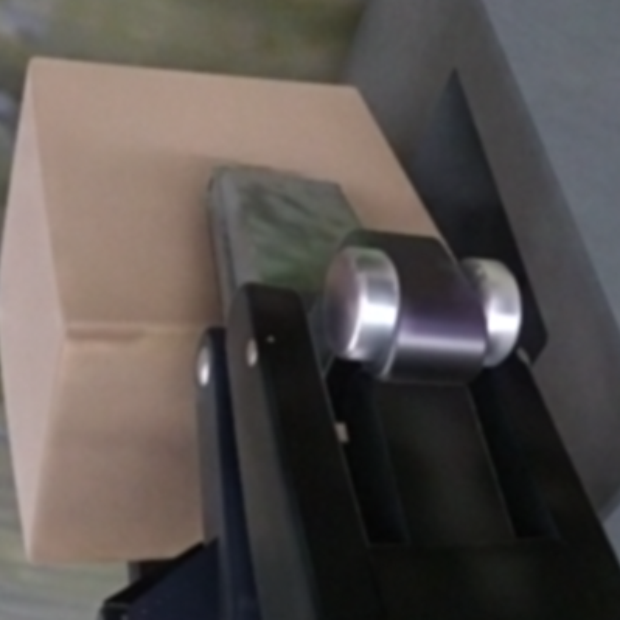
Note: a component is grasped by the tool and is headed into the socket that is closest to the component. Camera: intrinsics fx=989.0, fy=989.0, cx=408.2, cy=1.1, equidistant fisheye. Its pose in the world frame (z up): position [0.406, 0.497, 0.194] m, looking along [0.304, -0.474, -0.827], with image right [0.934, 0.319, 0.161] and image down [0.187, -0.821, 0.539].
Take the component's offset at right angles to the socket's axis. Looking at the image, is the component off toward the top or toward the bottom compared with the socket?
It's off toward the bottom of the image.
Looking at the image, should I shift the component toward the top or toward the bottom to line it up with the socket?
Shift it toward the top of the image.
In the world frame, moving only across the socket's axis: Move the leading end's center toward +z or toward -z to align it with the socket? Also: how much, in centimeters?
0.9 cm +z
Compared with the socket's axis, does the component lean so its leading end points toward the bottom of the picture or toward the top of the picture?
up
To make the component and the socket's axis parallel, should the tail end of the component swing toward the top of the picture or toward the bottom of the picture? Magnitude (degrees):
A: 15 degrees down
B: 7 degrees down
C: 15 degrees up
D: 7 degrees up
D
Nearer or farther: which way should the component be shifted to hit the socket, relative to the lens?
Nearer
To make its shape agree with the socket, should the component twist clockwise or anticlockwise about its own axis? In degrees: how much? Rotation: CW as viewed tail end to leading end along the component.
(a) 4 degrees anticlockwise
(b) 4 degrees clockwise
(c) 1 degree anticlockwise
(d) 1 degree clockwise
b
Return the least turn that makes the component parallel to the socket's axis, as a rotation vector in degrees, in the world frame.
[0, -11, 2]
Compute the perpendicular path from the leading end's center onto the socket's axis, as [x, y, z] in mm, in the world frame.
[0.0, 12.0, 9.4]
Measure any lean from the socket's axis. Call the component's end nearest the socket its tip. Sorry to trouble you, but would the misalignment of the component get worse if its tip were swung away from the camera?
Yes
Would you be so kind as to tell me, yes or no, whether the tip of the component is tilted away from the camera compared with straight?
Yes
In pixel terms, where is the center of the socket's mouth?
(427, 315)
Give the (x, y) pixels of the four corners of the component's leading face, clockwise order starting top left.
(357, 84), (492, 317), (364, 539), (272, 309)
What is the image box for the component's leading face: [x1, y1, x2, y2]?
[272, 84, 492, 539]
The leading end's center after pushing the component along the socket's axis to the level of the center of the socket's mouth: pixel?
(397, 317)
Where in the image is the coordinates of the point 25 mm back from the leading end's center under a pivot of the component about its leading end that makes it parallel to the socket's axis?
(224, 299)
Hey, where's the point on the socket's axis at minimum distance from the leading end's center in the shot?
(387, 312)
